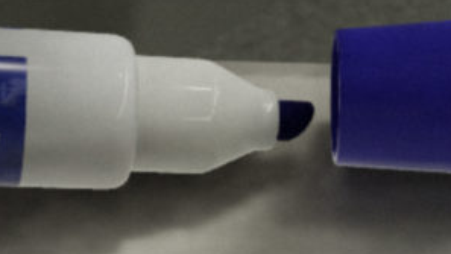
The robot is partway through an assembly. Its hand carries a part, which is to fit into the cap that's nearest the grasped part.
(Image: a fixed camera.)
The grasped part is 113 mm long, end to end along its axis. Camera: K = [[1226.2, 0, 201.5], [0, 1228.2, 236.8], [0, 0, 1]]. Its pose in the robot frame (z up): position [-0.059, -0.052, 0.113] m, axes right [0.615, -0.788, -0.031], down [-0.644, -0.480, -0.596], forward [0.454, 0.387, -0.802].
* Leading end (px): (312, 114)
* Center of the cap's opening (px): (334, 97)
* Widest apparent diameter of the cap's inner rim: 118 px
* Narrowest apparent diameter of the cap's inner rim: 8 px
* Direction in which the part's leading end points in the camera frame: [0.98, 0.02, 0.22]
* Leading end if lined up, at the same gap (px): (313, 97)
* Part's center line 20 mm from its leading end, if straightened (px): (140, 115)
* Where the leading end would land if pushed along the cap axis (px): (333, 114)
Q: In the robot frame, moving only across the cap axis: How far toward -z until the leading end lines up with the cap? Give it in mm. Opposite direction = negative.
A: -2.9
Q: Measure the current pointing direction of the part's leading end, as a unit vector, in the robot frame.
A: [0.68, -0.69, -0.22]
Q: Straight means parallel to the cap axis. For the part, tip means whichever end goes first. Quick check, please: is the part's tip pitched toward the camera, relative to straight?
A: No
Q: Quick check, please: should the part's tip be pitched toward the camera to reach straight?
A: Yes
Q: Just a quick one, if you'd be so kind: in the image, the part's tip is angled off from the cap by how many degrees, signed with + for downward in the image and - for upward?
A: +3°
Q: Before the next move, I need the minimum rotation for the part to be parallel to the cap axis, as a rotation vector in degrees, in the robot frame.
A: [-10, -8, -8]
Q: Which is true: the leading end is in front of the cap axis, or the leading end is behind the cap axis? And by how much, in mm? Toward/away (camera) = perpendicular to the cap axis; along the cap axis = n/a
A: Unclear from this view: probably between 4.0 mm in front and 7.0 mm behind. A closer look or another angle would help.
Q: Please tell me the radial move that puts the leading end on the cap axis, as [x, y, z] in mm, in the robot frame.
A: [0.0, 0.0, 2.9]
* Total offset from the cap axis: 2.9 mm
